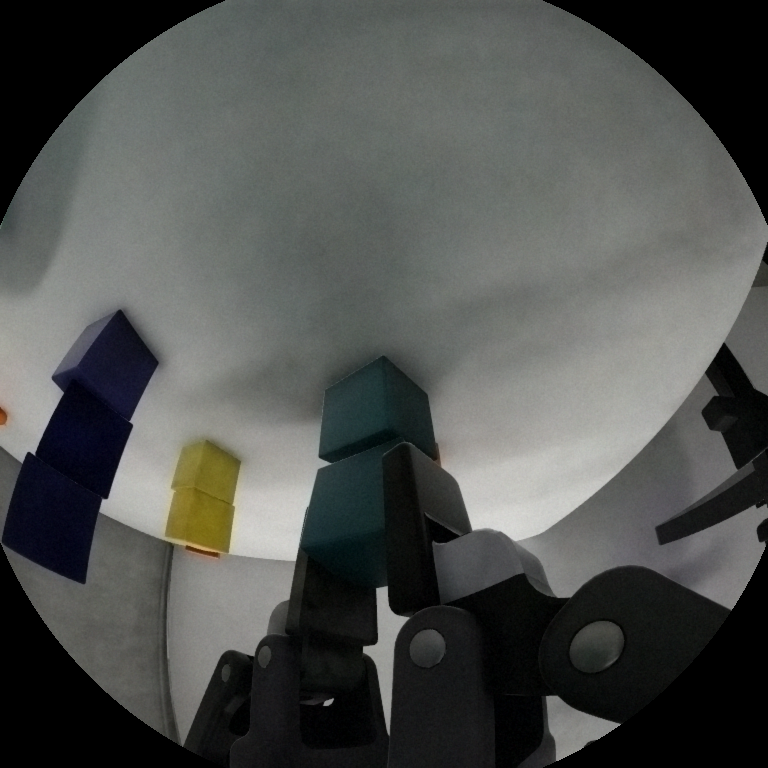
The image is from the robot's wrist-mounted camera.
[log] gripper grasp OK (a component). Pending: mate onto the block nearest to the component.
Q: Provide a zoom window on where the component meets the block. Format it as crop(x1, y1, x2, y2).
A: crop(210, 350, 460, 600)
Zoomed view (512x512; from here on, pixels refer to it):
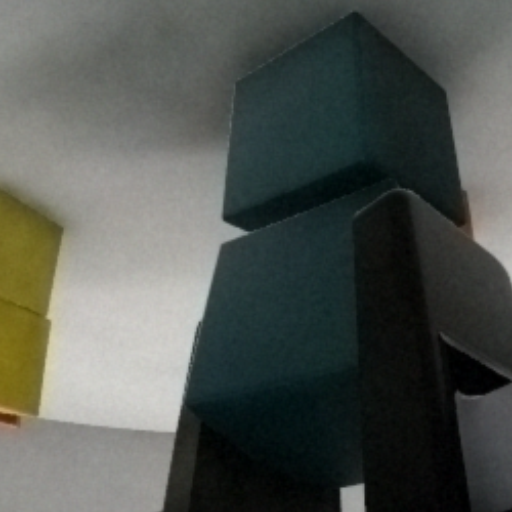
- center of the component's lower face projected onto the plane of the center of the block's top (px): [346, 226]
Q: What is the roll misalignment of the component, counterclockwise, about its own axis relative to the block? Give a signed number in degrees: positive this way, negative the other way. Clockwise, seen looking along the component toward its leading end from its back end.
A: -11
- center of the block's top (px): [346, 226]
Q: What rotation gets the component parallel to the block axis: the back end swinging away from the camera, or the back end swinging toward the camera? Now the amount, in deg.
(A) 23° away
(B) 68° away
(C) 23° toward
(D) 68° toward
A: A
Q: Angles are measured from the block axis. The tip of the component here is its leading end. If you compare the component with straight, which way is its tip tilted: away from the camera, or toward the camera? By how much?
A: Away from the camera, 23 degrees
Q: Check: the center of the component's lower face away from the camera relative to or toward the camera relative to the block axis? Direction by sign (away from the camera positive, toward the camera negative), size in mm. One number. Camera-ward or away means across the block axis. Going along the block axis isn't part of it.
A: 0
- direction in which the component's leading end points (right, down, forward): [-0.01, -0.45, 0.89]
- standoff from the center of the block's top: 7 mm
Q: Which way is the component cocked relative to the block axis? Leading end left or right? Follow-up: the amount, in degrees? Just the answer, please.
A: right, 2°
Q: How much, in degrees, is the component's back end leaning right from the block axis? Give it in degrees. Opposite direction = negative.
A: -2
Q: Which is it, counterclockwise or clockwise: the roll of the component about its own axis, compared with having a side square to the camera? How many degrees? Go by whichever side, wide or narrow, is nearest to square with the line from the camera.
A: counterclockwise, 28°
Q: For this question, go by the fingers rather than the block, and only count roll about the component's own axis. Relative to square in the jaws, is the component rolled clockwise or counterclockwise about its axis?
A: clockwise
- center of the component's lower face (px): [348, 273]
